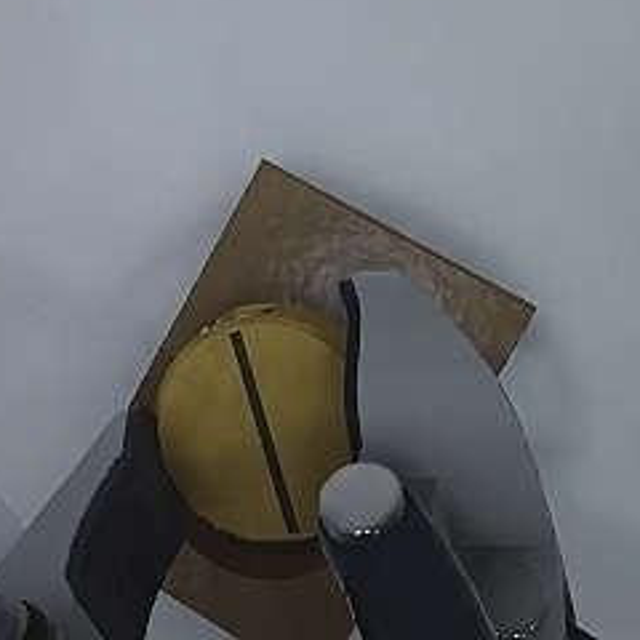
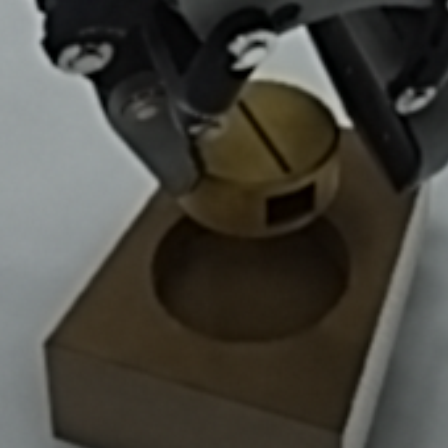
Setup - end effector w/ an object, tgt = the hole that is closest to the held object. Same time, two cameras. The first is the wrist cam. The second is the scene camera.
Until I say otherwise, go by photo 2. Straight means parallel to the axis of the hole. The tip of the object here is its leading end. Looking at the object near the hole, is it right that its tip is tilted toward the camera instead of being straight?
No
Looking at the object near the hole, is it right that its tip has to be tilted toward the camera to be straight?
Yes
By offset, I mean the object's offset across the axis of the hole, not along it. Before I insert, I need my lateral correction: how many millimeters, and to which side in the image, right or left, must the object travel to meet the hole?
1 mm, left
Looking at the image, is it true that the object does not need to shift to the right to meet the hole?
Yes
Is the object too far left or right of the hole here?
right
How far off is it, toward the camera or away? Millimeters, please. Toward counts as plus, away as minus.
-18 mm
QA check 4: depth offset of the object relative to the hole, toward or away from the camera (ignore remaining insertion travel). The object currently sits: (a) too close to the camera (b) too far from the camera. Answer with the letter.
b
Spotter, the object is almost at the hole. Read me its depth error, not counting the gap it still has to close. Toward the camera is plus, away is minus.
-18 mm
